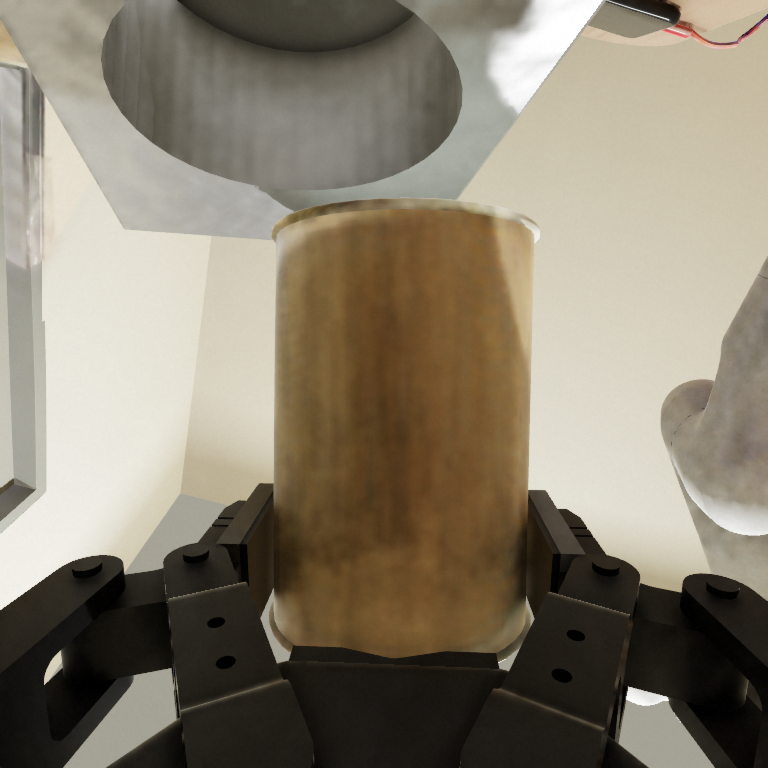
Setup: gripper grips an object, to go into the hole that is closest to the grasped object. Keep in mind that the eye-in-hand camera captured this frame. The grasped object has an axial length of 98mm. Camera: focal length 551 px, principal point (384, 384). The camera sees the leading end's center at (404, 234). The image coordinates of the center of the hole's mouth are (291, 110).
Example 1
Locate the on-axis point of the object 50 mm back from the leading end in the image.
(404, 430)
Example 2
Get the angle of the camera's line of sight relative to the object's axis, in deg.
77 deg
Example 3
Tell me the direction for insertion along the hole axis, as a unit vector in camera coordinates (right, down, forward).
[-0.01, -0.99, 0.14]
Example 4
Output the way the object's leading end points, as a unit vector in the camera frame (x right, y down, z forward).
[0.00, -1.00, -0.04]
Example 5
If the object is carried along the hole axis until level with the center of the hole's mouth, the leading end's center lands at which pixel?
(403, 189)
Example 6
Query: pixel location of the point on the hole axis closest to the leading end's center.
(290, 167)
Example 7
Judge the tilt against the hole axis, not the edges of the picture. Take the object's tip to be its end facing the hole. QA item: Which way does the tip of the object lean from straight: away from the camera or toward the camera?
The tip leans 10° toward the camera.
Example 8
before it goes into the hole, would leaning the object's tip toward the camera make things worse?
yes
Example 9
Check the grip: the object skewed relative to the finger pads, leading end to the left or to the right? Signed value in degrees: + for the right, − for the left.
-1
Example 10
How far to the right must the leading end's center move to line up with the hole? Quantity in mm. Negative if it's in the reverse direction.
-25.1
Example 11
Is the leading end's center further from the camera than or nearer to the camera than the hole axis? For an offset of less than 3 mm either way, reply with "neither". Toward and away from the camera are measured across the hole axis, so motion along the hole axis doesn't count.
further
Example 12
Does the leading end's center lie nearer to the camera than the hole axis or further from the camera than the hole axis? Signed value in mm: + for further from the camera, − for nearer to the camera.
31.6
